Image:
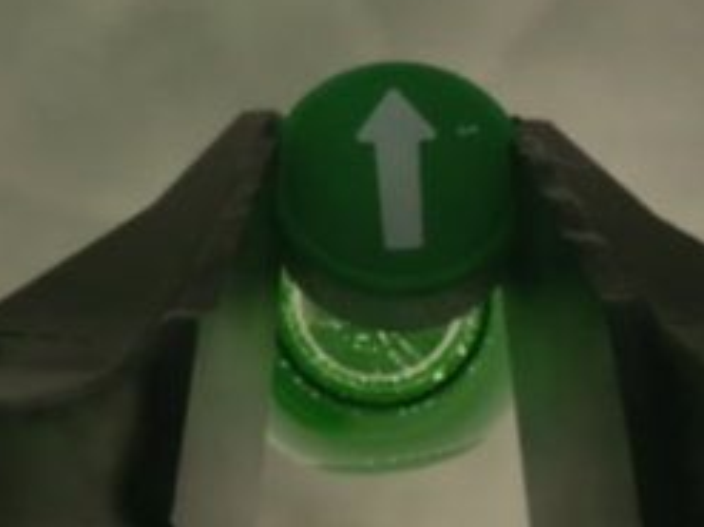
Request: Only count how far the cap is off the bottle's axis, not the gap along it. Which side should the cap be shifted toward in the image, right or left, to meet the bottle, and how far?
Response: Left, 2 mm
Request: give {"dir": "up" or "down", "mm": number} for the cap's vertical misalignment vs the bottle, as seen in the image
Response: {"dir": "up", "mm": 9}
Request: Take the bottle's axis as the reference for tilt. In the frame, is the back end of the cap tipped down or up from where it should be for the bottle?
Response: up
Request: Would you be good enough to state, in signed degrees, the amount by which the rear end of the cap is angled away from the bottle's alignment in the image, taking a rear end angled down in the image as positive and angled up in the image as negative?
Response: -18.6°
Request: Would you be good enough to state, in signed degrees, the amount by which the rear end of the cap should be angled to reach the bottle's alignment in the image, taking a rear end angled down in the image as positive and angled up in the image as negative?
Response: +18.6°
